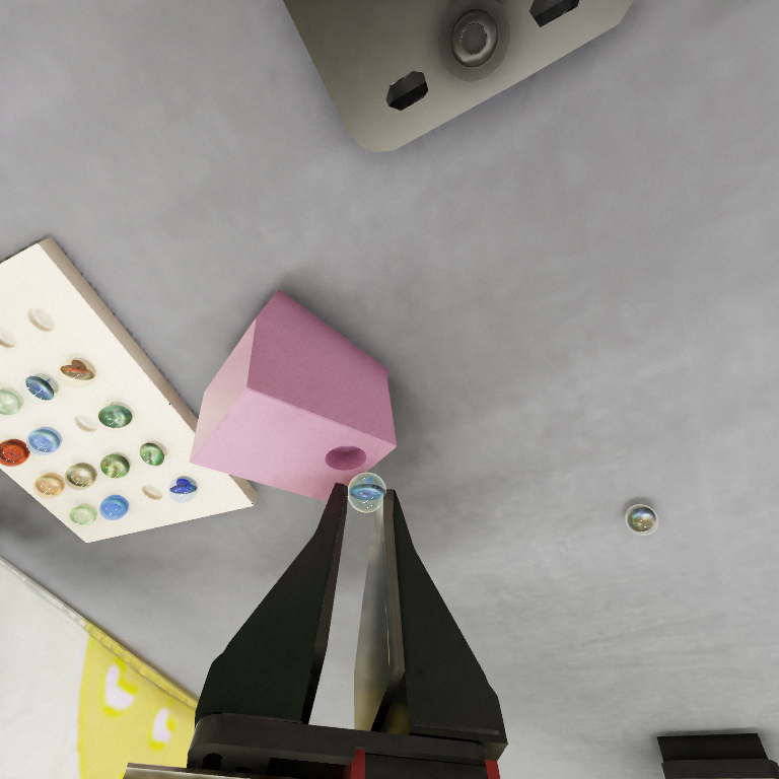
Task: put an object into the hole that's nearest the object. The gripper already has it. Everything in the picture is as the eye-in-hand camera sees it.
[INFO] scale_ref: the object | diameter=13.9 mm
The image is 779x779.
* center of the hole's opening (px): (345,458)
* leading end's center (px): (367,474)
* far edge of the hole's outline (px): (347,470)
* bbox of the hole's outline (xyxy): [325, 446, 366, 470]
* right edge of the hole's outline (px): (366,456)
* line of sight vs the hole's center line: 55°
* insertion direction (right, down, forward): [-0.11, -0.72, 0.68]
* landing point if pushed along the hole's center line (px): (367,471)

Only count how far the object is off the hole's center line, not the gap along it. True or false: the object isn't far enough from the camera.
False

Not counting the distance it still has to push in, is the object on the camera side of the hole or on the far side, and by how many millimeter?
On the far side, 9.1 mm.

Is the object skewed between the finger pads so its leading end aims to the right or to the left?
left

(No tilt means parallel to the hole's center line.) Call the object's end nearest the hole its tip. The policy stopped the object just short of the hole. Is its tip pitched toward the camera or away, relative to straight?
Its tip is pitched toward the camera.
